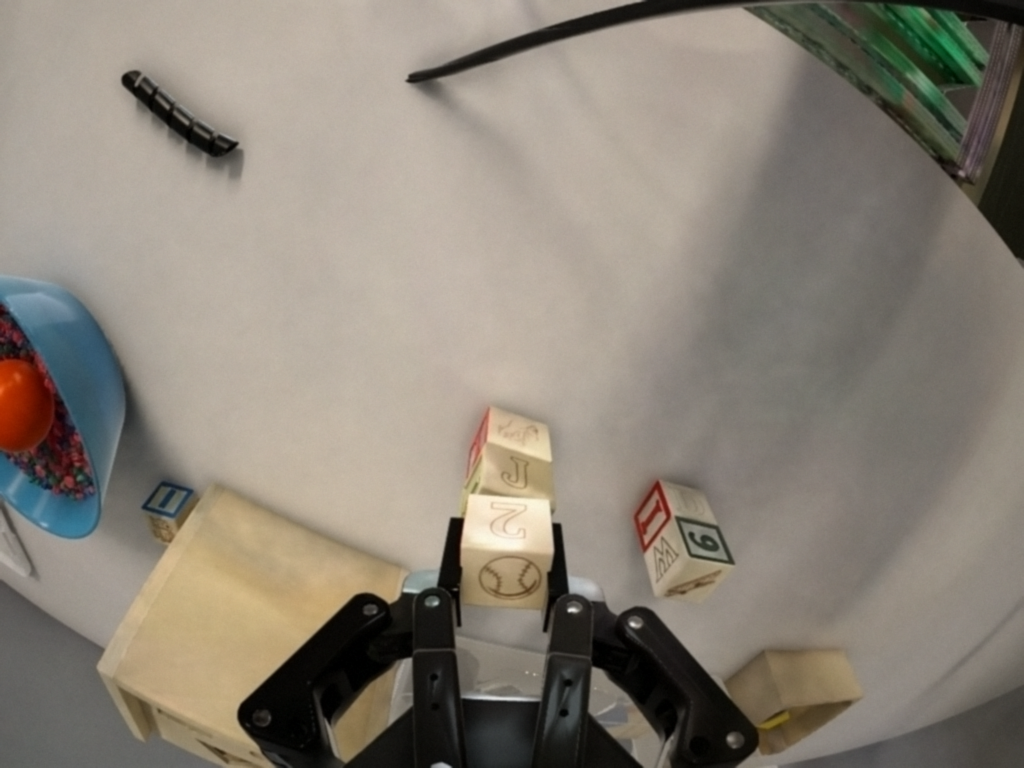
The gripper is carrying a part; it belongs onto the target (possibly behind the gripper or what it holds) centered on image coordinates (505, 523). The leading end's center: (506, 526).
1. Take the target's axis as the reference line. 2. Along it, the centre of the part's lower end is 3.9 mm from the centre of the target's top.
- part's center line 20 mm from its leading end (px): (505, 561)
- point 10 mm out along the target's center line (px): (504, 541)
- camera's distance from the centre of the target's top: 19.4 cm
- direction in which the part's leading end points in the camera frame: [0.01, -0.37, 0.93]
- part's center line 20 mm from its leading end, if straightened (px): (505, 565)
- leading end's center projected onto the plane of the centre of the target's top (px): (506, 519)

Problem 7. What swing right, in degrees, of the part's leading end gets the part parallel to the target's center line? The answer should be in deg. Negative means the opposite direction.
-0.7

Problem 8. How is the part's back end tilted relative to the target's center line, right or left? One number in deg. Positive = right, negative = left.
-0.7

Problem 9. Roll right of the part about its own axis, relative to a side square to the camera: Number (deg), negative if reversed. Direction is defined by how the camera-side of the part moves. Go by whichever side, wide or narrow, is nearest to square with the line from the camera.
2.7

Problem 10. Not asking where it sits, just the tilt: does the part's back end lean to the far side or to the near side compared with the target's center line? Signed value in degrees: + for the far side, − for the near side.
-6.2

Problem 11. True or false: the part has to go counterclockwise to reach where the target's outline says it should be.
False.
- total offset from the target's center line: 2.2 mm
